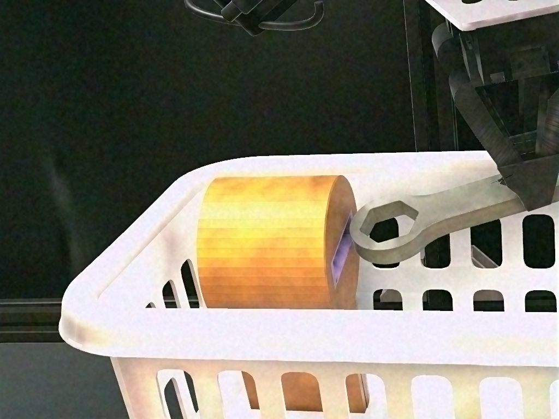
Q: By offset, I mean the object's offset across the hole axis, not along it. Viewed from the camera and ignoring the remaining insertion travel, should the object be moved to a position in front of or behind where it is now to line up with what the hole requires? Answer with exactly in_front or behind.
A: in_front
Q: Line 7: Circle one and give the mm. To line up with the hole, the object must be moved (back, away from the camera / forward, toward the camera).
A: Forward, toward the camera, 8 mm
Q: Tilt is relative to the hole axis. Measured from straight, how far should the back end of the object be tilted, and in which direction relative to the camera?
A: 8°, toward the camera
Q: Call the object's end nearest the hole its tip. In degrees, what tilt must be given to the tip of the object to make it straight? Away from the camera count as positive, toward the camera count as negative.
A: +8°
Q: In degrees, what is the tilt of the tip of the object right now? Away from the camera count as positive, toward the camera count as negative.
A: -8°
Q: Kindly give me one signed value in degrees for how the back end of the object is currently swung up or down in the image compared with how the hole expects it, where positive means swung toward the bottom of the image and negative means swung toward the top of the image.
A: -16°
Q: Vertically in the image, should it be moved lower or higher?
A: Lower
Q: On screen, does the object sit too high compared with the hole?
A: Yes
